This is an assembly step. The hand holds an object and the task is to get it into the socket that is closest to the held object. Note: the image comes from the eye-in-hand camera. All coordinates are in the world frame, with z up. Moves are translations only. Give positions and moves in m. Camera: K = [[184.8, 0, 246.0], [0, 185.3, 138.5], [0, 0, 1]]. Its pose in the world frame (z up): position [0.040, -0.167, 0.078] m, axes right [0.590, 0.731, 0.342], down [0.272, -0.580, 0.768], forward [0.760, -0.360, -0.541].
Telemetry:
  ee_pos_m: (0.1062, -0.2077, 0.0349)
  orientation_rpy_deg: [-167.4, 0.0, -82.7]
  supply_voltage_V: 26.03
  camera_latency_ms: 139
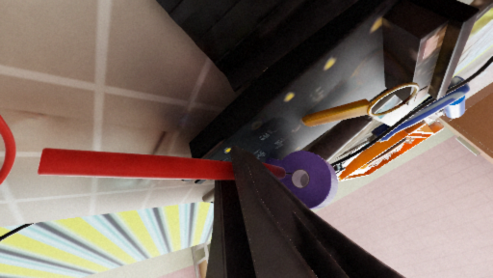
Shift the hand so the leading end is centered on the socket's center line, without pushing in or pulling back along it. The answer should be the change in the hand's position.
(0.0000, 0.0028, 0.0050)
